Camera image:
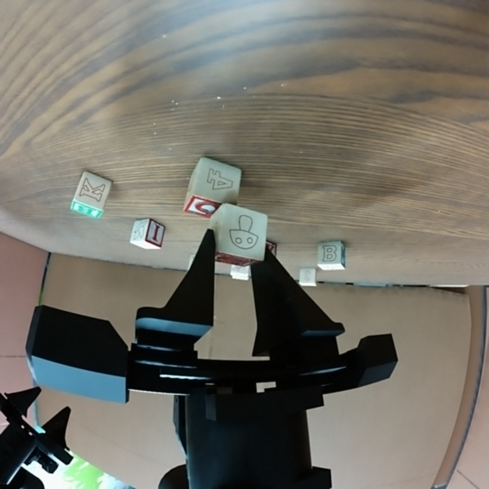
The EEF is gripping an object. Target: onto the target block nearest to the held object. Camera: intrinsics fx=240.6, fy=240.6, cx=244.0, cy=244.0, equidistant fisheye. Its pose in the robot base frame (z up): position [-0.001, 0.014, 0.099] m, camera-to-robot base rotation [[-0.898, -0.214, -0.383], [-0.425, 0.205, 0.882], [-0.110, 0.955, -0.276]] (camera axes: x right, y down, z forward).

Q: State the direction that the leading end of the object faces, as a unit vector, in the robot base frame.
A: [0.01, -0.02, -1.00]
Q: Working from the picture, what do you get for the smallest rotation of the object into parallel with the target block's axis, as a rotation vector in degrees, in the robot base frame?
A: [1, 0, 0]
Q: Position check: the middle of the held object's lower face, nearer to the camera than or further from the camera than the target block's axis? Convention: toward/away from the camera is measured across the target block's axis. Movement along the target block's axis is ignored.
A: nearer
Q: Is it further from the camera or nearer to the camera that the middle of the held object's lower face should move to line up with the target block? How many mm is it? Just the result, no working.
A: 5 mm further
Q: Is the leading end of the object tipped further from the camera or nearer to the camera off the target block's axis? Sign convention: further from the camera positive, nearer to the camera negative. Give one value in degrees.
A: -1.1
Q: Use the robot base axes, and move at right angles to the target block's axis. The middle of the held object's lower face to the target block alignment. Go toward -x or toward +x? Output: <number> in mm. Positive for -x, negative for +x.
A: -18
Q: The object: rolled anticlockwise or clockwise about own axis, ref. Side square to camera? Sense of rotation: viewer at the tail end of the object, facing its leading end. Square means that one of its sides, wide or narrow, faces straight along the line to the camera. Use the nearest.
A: clockwise
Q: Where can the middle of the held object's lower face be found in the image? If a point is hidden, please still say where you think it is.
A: (237, 215)
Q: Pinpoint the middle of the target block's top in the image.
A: (208, 209)
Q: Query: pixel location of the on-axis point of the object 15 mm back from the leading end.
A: (235, 237)
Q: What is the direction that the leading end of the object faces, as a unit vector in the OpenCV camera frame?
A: [0.11, -0.96, 0.26]
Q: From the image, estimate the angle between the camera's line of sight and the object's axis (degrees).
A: 68.4
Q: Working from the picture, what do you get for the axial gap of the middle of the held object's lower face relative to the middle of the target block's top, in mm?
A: 3
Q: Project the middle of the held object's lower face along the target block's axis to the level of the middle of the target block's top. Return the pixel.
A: (238, 211)
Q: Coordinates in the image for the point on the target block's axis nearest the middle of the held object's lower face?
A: (207, 213)
